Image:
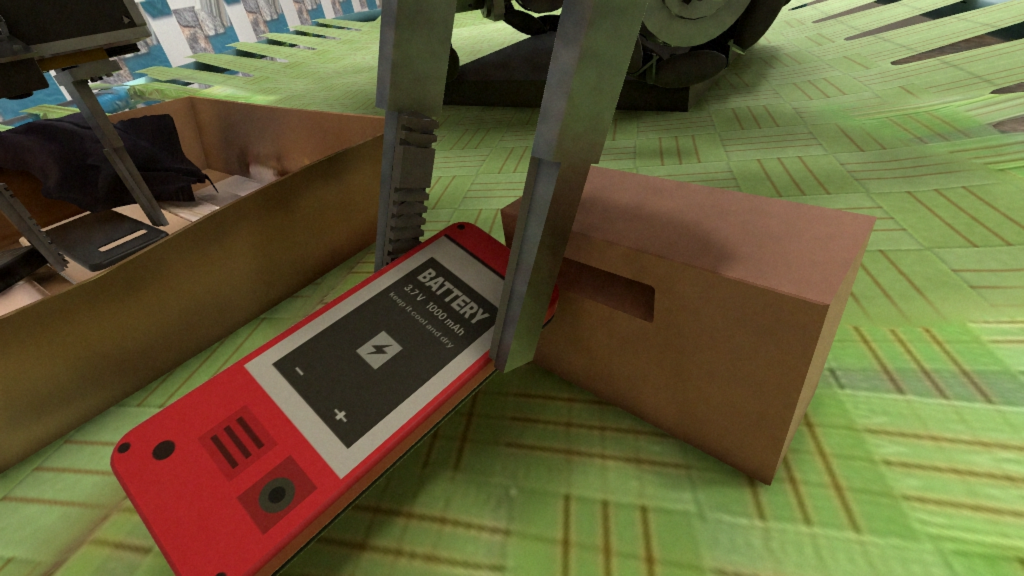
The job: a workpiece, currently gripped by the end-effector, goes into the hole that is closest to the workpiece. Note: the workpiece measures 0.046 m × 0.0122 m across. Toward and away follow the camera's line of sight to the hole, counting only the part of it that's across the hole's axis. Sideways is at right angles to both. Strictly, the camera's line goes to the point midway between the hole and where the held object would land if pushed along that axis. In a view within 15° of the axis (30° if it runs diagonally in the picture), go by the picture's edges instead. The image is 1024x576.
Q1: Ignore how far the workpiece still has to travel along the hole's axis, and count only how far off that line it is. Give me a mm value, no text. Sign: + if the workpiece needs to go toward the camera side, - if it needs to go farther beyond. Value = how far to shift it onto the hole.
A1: 18
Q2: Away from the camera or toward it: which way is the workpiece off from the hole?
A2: away
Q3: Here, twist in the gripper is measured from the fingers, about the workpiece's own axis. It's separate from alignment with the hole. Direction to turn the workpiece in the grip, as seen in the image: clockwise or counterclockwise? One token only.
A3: counterclockwise
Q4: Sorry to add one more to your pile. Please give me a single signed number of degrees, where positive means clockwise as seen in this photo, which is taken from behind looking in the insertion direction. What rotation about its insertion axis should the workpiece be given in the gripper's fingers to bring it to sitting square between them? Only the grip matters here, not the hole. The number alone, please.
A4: -14
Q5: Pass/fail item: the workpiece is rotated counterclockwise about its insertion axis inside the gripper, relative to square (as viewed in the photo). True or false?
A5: False
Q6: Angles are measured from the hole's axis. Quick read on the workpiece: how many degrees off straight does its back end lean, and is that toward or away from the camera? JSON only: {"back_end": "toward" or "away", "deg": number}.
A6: {"back_end": "away", "deg": 3}
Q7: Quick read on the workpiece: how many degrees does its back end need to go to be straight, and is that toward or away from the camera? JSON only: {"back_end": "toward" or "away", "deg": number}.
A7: {"back_end": "toward", "deg": 3}
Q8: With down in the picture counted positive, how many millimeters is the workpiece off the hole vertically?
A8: -19 mm
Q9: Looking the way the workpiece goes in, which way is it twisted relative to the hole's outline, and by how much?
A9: Clockwise, 19°
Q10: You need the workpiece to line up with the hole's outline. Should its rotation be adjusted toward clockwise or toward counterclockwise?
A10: It should be adjusted toward counterclockwise.
